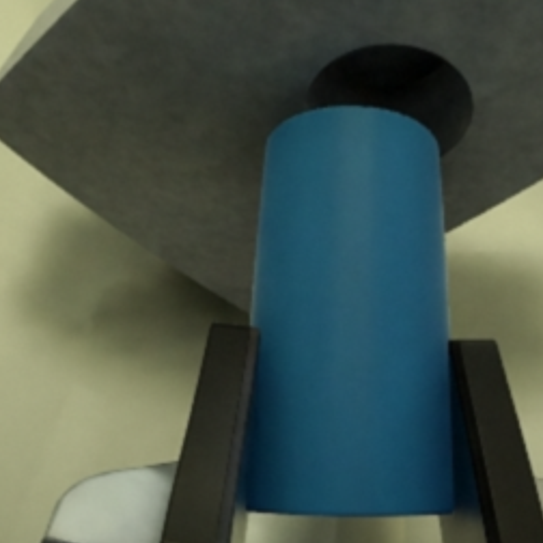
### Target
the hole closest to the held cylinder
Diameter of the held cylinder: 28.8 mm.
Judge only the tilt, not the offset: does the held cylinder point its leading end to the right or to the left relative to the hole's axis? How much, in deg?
1 degree left
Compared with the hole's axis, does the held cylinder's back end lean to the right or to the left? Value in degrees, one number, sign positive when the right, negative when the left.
1
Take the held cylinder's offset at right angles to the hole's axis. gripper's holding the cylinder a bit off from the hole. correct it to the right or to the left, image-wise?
to the right
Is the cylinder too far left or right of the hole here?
left
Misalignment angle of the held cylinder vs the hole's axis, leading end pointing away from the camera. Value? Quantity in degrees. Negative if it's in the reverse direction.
-16
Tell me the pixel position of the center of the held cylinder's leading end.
[352, 151]
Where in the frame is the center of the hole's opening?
[389, 112]
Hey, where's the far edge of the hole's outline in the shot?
[386, 171]
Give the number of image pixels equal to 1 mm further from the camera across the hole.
4.2
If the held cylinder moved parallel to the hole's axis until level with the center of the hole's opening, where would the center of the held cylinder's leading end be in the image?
[353, 114]
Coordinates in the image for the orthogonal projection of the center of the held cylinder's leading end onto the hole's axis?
[389, 149]
